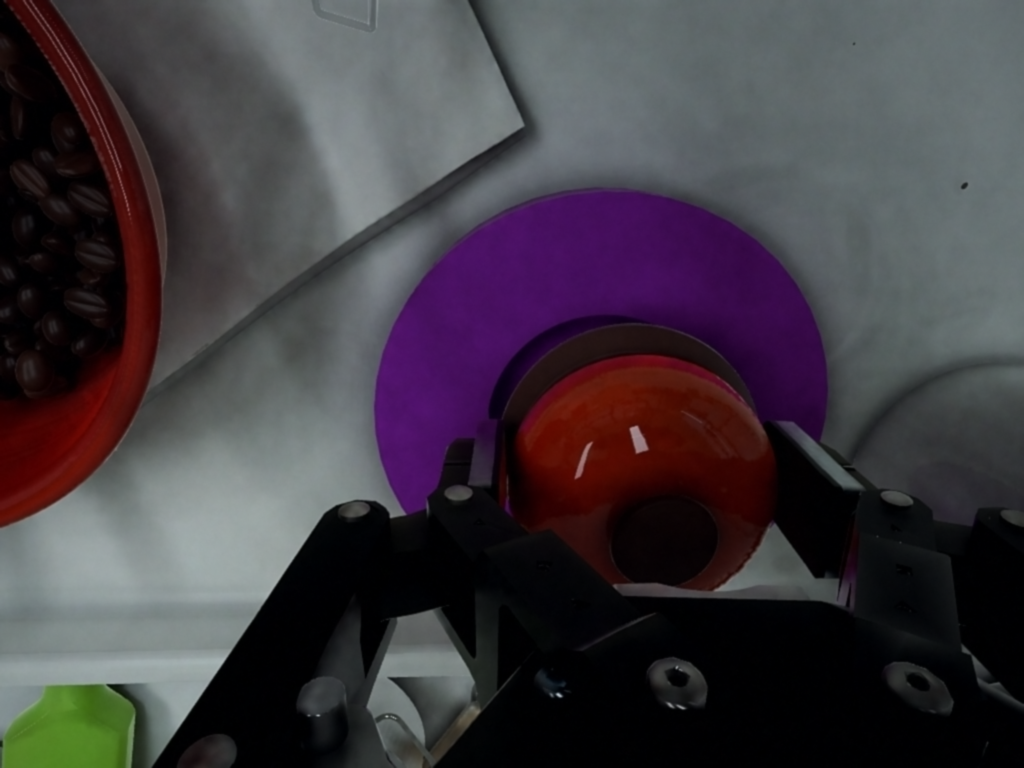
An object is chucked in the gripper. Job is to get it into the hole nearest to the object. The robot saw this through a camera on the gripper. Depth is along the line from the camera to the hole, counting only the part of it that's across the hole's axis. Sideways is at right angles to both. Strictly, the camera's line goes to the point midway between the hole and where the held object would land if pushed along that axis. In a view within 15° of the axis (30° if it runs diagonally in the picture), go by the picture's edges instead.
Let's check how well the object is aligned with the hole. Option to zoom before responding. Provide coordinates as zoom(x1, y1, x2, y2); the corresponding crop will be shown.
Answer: zoom(320, 90, 830, 600)
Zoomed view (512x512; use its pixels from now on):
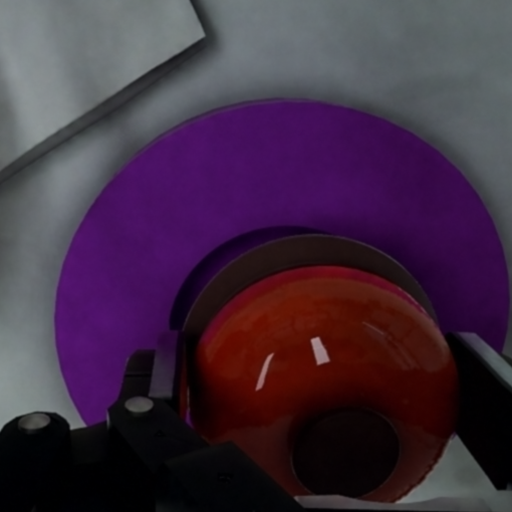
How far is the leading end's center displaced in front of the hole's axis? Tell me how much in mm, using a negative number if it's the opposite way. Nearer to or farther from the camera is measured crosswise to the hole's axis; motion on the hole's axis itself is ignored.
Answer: +3.9
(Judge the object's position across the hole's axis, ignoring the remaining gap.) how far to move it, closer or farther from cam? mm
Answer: farther, 3.9 mm
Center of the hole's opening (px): [281, 338]
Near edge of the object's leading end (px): [265, 241]
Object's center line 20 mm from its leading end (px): [320, 396]
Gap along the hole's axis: 25.1 mm
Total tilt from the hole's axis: 0.9°
